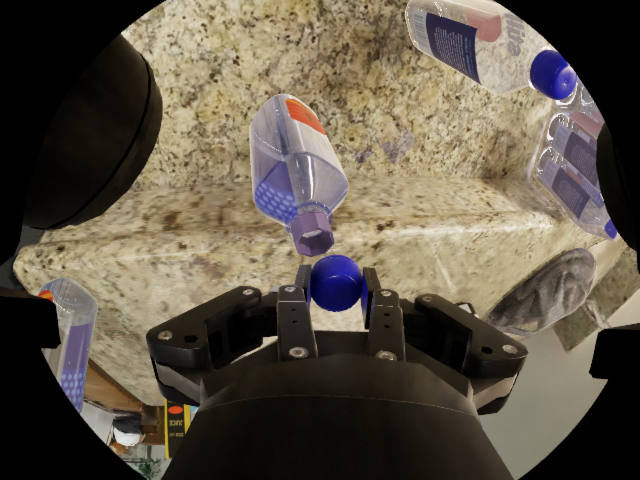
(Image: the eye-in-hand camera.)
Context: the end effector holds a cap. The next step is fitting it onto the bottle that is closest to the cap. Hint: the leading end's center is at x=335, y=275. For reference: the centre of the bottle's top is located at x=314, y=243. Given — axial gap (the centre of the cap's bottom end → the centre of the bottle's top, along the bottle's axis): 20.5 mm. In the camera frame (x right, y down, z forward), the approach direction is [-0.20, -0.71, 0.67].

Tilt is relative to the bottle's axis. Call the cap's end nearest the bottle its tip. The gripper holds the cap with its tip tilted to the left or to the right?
The tip is tilted to the right.

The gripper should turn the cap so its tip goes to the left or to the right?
So the tip goes to the left.

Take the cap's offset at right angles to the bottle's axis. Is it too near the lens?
No

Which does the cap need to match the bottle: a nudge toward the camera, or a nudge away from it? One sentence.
It needs a nudge toward the camera.

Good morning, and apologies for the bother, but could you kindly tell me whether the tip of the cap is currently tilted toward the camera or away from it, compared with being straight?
Away

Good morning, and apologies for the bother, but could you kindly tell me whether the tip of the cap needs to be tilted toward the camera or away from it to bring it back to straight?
Toward
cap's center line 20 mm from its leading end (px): x=336, y=294
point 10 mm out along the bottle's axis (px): x=317, y=254
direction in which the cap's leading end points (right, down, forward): [0.04, -0.43, 0.90]
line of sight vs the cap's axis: 32 degrees
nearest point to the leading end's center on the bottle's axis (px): x=321, y=268
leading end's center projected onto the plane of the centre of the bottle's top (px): x=328, y=251
